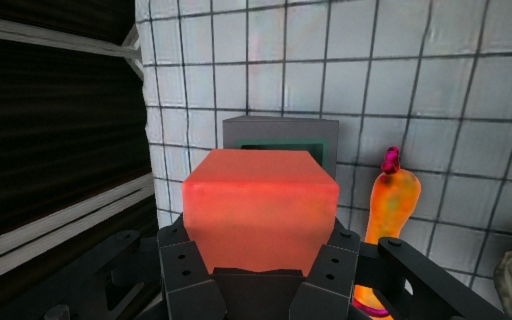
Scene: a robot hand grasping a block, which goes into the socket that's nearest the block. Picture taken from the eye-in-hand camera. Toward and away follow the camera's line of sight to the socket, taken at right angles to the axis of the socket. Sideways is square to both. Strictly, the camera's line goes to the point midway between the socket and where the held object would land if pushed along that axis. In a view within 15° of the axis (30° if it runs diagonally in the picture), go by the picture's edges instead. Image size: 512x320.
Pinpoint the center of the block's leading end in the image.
(258, 194)

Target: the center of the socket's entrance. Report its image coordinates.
(282, 184)

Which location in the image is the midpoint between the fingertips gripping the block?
(258, 217)

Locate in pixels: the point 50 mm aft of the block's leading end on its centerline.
(258, 231)

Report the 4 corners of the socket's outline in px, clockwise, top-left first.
(241, 144), (323, 143), (319, 220), (242, 224)

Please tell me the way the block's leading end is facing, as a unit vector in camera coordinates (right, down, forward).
[0.02, -0.28, 0.96]

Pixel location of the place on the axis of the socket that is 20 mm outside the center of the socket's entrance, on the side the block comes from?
(288, 192)

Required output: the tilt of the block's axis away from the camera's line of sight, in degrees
24 deg

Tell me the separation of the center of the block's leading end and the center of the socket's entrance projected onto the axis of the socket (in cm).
2.26 cm

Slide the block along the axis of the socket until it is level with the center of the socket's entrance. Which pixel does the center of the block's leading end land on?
(255, 185)

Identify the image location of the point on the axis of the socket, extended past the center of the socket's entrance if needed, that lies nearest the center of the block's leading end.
(289, 193)

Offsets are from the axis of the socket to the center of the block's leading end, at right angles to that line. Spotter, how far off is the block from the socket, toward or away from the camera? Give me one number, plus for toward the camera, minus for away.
+12.2 mm

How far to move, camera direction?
12.2 mm away from the camera.

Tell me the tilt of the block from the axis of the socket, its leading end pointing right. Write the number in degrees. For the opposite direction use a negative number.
9
